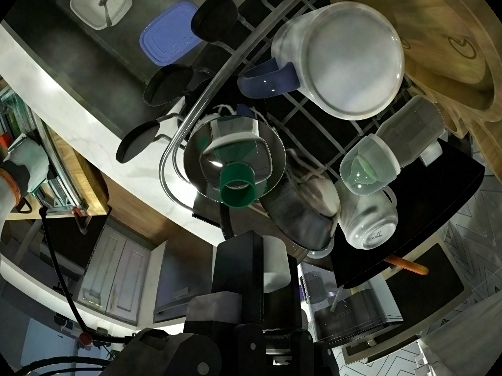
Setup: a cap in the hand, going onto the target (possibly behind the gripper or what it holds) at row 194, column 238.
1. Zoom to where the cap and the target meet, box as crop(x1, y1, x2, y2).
crop(170, 160, 350, 340)
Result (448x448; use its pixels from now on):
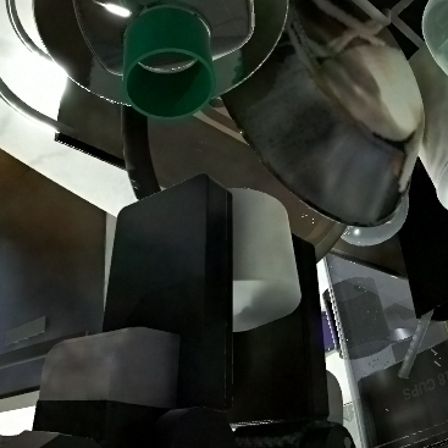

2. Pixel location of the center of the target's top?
(169, 86)

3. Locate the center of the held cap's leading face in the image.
(227, 224)

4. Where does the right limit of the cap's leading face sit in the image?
(287, 218)

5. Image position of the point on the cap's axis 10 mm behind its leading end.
(231, 269)

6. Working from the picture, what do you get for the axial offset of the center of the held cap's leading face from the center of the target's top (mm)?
28.8

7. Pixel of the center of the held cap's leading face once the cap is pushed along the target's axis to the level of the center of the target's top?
(211, 120)

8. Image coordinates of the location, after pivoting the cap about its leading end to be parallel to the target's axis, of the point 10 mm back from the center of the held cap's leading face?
(233, 269)

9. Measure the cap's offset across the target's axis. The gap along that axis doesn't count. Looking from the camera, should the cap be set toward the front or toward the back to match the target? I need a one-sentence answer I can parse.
It should be set toward the front.

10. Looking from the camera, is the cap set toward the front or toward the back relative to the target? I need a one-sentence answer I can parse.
It is set toward the back.

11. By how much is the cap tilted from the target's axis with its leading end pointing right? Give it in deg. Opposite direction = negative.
3

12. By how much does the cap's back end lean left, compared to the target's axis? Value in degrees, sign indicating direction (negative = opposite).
3
